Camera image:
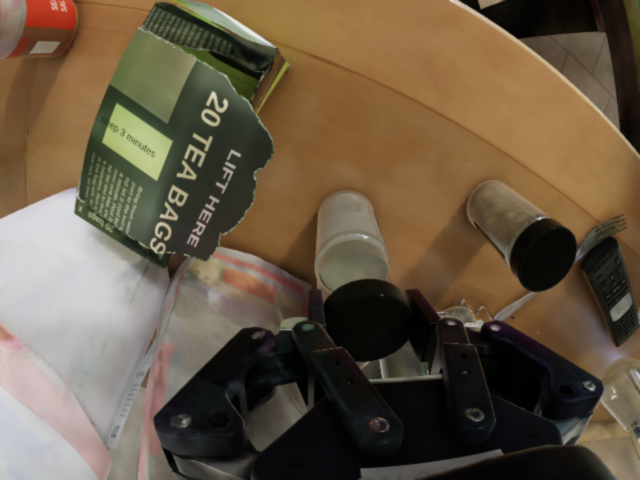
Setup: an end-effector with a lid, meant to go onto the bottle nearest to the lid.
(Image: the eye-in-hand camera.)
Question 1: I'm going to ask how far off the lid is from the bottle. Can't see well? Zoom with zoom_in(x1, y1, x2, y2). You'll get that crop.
zoom_in(270, 210, 450, 390)
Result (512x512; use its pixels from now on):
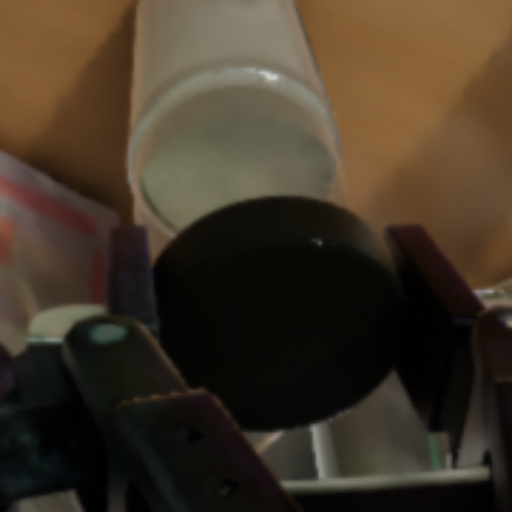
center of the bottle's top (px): (236, 169)
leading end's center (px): (270, 299)
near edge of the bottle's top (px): (222, 72)
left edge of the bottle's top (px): (129, 183)
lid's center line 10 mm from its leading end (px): (277, 337)
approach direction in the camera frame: [0.02, -0.46, 0.89]
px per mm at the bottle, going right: 5.1
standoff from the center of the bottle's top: 28 mm
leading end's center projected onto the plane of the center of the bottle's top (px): (257, 208)

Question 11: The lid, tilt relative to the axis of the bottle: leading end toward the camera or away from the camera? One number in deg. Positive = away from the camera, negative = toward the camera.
0

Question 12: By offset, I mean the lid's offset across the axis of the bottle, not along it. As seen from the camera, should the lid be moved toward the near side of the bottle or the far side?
near

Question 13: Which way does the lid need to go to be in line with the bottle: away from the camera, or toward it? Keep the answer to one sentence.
It needs to go toward the camera.

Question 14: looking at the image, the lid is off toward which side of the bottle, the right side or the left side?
the right side

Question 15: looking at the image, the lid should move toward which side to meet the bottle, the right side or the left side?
the left side
